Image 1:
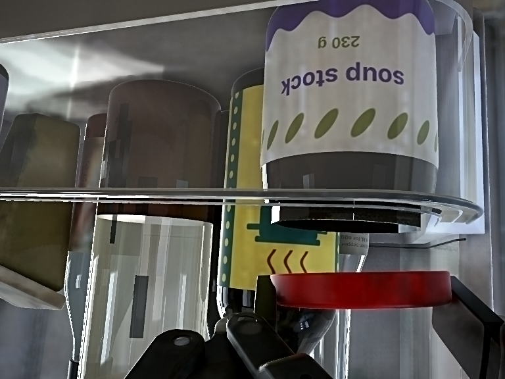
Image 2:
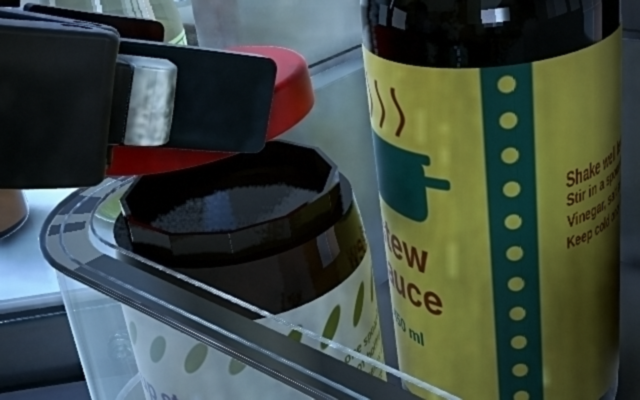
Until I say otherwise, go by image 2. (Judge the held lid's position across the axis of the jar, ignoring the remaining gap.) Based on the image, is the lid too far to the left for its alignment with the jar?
Yes

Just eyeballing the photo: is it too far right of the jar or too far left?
It's too far left.

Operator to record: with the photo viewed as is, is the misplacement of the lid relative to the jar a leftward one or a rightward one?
Leftward

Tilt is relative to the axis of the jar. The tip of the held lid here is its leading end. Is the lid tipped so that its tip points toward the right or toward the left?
Its tip points toward the right.

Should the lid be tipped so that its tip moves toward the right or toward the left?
Its tip should move toward the left.

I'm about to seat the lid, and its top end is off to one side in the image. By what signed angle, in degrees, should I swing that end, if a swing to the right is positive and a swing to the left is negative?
3.6°

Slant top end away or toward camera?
toward

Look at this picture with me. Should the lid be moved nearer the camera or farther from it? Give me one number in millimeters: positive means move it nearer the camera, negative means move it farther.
+1.6 mm

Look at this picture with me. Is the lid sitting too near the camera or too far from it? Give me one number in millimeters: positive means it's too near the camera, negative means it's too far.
-1.6 mm

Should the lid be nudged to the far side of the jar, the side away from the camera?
No
